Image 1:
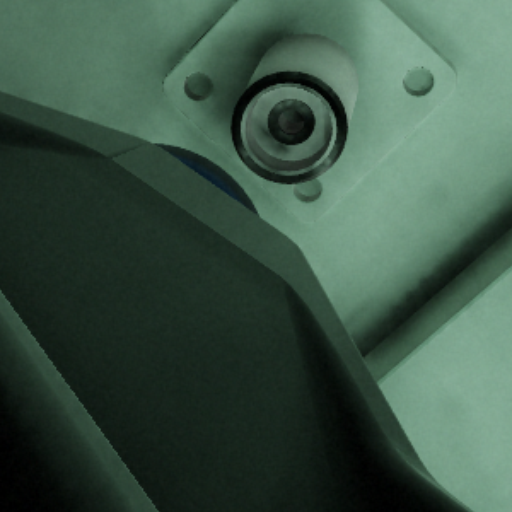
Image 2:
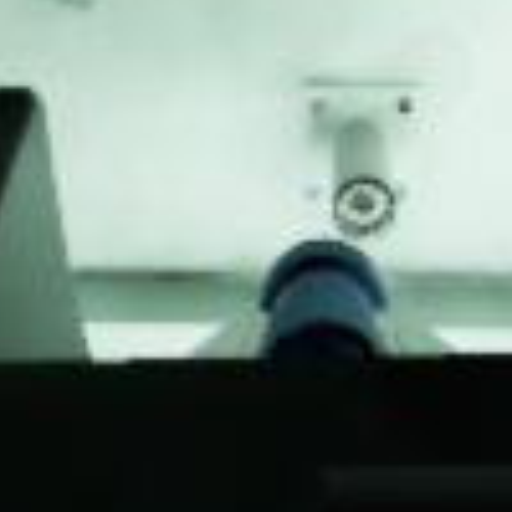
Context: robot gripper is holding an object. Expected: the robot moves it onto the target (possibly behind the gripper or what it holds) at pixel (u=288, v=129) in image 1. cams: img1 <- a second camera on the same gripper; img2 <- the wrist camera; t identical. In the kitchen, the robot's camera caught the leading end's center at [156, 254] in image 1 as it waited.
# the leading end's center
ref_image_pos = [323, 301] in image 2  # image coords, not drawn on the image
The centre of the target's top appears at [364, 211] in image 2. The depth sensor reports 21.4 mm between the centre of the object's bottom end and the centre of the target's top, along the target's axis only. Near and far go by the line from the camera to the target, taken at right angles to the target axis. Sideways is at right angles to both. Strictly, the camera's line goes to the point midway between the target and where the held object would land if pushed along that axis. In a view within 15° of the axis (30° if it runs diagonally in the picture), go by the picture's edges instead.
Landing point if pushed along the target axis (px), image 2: [319, 189]

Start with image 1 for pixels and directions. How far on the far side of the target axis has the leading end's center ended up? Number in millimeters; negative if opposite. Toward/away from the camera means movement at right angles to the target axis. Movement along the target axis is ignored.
4.8

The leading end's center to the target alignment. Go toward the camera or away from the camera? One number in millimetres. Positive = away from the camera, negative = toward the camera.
-4.8
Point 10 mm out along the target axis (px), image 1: [274, 167]

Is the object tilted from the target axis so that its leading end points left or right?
Right

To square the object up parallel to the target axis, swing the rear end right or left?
Right
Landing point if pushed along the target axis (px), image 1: [204, 162]
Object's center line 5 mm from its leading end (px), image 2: [322, 328]
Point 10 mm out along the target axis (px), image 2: [369, 261]
